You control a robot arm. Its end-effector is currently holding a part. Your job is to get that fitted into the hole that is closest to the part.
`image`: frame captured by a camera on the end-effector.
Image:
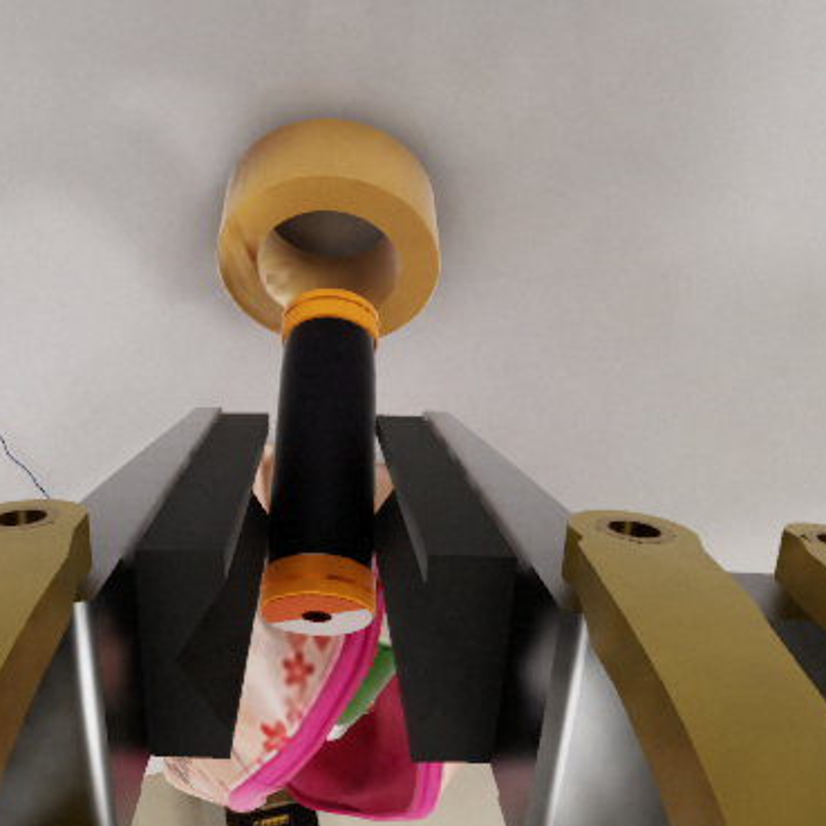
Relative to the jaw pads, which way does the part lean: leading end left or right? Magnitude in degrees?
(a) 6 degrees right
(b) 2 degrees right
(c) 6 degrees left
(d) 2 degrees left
b

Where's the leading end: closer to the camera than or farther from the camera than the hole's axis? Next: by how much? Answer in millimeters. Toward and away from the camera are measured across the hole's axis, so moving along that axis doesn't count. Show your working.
Leading end at (330, 318), hole at (328, 267)
Gap along the axis ≈ 14.1 mm
Pushed straight in, it lands at (332, 269)
Its miss has a component of 1.8 px farther from the camera
Scale that way ≈ 3.8 px/mm
Offset = 1.8 / 3.8 = 0.5 mm
So: Farther, 0.5 mm

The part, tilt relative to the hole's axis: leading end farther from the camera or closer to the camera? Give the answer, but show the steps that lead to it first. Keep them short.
Leading end at (330, 318)
50 mm back along its center line: (319, 565)
If it were straight, that would be at (321, 553)
The difference has a component of 13.0 px farther from the camera
At about 3.22 px/mm, that's 13.0 / 3.22 = 4.0 mm
Its rear end leans asin(4.0 / 50) = 5° that way, so its leading end points closer to the camera
So: Closer
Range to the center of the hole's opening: 16.7 cm
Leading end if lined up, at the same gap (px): (327, 316)
